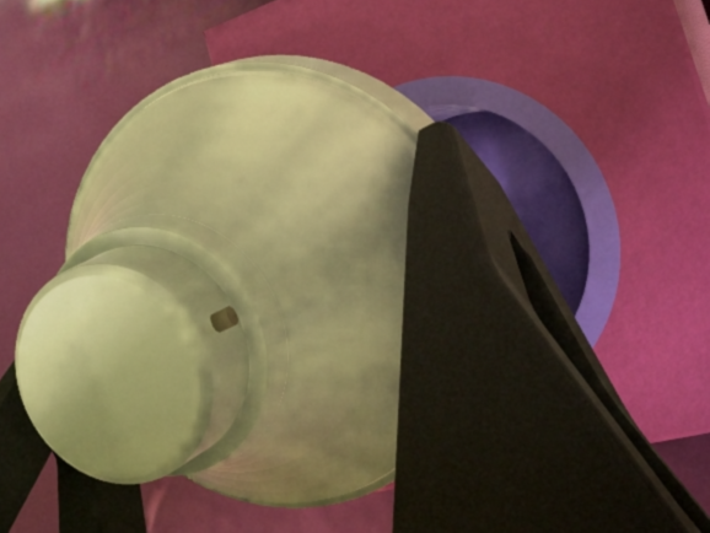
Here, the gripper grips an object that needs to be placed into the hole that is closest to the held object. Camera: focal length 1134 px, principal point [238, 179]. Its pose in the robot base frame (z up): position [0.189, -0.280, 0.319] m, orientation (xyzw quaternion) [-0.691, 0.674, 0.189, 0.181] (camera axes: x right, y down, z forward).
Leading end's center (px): [282, 276]
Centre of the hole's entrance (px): [443, 247]
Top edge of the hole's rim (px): [418, 107]
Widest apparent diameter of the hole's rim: 288 px
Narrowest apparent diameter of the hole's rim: 271 px
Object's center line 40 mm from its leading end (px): [142, 356]
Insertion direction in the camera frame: [0.50, 0.00, 0.86]
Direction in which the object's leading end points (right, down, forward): [0.40, -0.13, 0.91]
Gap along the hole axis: 0.0930 m
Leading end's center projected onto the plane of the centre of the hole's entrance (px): [496, 240]
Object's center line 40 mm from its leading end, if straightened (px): [101, 306]
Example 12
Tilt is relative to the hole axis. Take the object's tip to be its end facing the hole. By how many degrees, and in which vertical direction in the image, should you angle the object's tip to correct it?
8° down
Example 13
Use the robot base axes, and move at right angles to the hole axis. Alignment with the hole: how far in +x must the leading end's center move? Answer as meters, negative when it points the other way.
-0.0021
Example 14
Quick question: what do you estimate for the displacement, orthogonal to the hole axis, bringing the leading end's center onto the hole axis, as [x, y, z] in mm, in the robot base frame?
[-2.1, 11.3, 0.0]
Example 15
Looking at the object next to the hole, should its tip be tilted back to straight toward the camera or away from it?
Its tip should be tilted back toward the camera.
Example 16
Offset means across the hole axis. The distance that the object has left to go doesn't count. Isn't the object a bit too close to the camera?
Yes
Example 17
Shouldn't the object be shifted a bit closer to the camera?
No
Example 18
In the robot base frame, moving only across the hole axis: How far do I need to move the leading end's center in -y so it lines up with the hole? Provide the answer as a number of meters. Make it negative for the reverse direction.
-0.0113
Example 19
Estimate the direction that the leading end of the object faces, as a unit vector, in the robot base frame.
[0.12, 0.12, -0.99]
